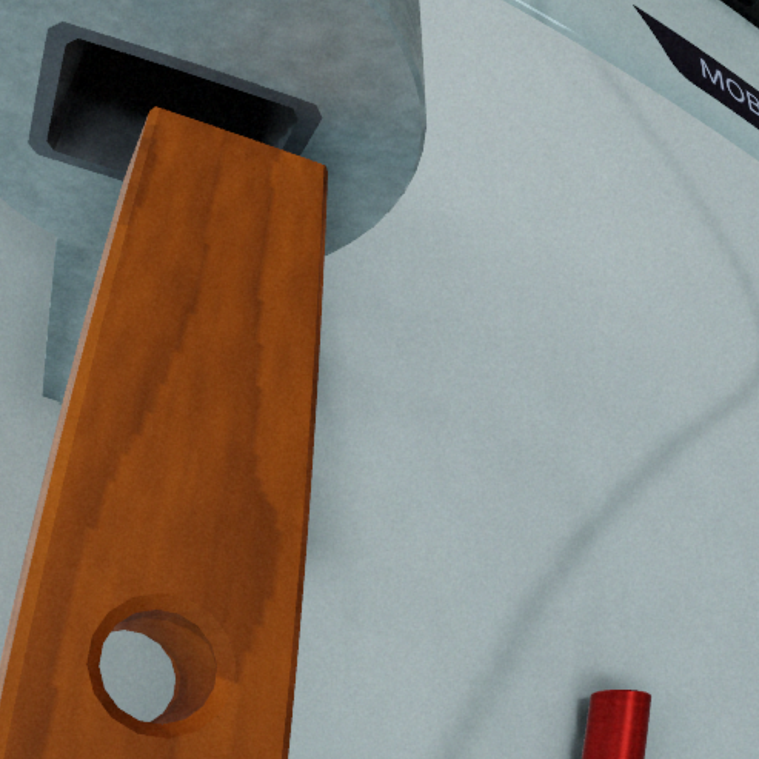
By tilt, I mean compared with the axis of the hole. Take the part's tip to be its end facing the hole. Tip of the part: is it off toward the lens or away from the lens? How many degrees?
Away from the lens, 3°
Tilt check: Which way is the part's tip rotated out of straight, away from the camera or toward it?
The tip is rotated 3° away from the camera.
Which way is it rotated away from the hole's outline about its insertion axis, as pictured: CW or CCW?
CW
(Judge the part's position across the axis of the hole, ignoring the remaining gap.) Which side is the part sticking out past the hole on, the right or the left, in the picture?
right
